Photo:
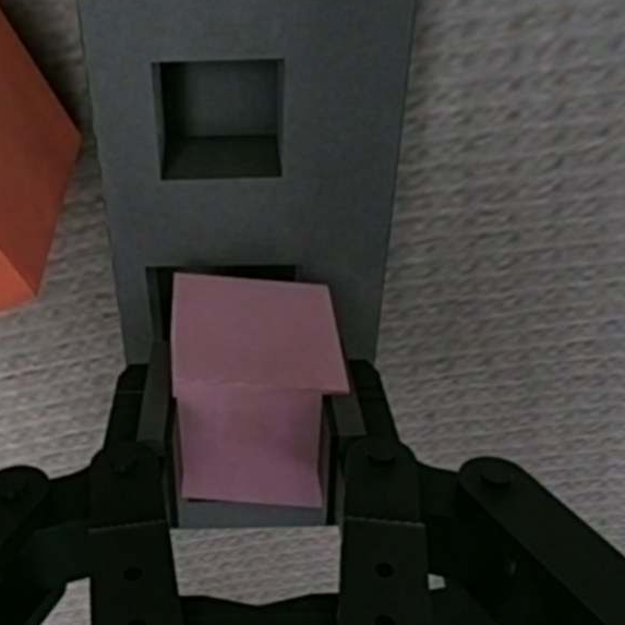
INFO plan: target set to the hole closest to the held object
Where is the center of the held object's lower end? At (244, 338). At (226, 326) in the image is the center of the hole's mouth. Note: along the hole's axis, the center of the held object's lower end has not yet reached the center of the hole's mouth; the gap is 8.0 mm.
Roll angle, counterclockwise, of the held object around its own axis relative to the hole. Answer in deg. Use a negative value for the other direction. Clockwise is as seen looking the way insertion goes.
-7

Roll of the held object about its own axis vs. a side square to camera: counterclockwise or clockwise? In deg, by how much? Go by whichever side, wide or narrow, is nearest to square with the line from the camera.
clockwise, 7 deg

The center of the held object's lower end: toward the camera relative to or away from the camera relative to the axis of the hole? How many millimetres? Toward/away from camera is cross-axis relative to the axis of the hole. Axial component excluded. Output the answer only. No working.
toward, 2.7 mm

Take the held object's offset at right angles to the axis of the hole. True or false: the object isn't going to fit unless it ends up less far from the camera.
False
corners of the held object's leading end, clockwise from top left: (174, 272), (330, 283), (306, 397), (167, 389)
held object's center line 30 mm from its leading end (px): (247, 430)
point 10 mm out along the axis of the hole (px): (226, 353)
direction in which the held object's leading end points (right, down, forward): [0.00, -0.62, 0.79]
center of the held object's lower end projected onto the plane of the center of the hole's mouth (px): (243, 317)
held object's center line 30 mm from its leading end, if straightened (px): (248, 431)
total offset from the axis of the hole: 5.1 mm
